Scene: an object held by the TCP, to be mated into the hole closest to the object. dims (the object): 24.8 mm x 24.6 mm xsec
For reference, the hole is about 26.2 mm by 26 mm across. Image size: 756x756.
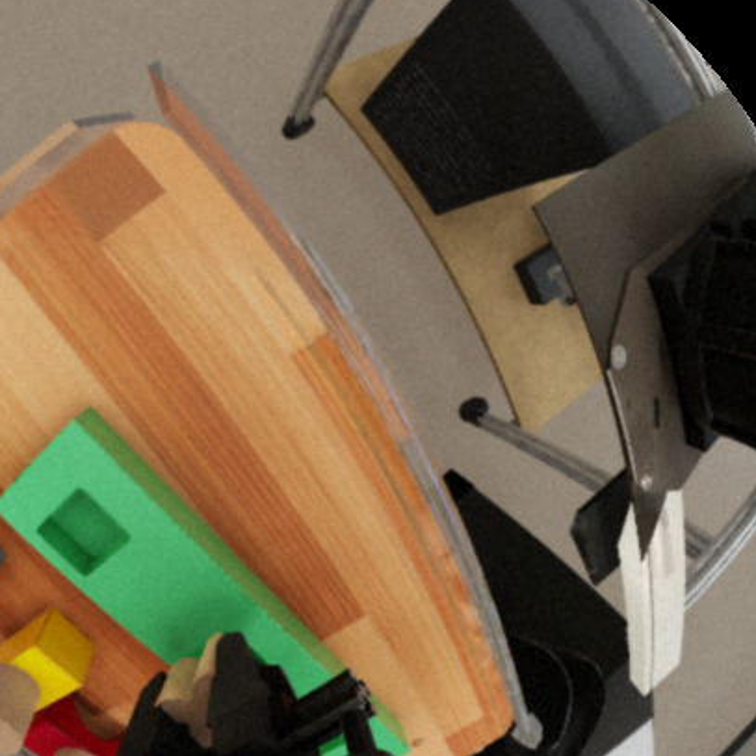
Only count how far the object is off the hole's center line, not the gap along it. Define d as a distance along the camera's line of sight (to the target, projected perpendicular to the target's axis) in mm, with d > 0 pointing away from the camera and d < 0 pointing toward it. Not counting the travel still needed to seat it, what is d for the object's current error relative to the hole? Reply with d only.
-15
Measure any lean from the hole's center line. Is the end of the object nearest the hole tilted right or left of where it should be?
right
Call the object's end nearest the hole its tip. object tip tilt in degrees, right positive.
9
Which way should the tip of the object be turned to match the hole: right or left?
Left
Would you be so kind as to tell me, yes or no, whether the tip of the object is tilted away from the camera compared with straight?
Yes
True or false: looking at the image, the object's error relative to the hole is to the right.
False
